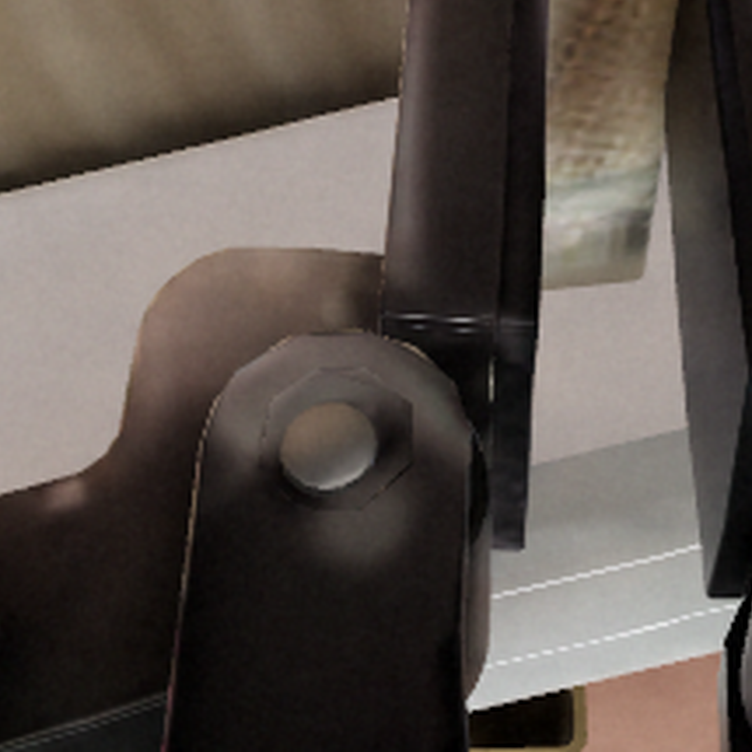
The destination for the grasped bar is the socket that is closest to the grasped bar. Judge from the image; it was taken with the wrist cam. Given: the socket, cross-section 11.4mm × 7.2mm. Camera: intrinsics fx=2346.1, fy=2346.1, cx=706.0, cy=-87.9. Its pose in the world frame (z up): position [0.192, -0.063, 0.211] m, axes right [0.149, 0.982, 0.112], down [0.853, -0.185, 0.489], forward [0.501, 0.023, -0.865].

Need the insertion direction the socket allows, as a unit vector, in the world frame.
[0.91, -0.20, -0.36]
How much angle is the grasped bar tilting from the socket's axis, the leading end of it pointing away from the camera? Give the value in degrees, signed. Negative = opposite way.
-1.0
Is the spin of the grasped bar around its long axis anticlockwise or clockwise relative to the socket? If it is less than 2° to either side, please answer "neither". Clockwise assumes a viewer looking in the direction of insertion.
anticlockwise
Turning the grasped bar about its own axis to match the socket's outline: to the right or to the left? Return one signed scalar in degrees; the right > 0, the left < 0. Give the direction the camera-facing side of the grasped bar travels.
-6.7
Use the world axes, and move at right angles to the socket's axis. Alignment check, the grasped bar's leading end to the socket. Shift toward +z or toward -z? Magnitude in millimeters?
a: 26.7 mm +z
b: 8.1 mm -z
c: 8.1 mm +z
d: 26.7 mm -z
c
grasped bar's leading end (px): (578, 260)
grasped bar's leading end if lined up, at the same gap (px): (544, 369)
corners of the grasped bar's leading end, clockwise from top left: (510, 237), (635, 225), (647, 283), (519, 297)
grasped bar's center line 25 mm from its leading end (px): (602, 46)
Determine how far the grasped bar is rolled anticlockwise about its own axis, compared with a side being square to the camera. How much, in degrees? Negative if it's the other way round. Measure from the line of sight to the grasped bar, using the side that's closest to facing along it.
13.8
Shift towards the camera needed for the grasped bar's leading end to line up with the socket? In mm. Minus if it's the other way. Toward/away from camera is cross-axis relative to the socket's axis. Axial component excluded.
8.9
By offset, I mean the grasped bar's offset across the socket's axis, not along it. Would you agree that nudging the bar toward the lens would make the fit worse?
No
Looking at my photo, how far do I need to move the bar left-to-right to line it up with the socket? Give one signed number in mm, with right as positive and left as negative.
-1.5 mm
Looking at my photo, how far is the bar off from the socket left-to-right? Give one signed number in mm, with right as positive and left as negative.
+1.5 mm
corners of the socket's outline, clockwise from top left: (445, 670), (572, 667), (575, 746), (445, 750)
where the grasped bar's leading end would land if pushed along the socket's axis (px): (537, 613)
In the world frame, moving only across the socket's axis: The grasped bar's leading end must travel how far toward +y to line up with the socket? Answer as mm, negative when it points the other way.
-3.3
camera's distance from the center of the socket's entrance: 22.1 cm
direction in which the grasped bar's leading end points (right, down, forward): [-0.10, 0.65, 0.75]
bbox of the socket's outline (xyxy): [445, 667, 575, 750]
